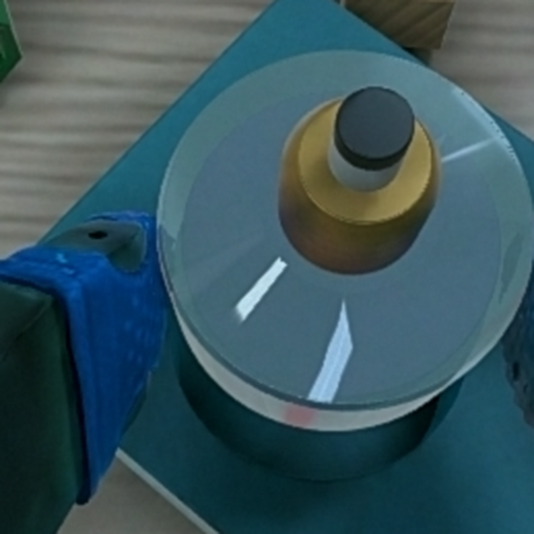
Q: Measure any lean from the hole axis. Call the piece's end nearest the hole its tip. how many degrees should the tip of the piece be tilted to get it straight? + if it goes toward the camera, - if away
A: +6°
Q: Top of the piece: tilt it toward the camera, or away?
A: Away
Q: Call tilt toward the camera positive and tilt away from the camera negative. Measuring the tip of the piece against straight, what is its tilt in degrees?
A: -6°
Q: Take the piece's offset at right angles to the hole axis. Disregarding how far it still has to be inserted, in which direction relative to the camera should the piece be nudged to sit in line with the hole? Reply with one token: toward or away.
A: toward
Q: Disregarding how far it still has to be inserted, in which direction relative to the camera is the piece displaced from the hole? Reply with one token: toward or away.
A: away
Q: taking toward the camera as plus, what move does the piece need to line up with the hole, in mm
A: +4 mm
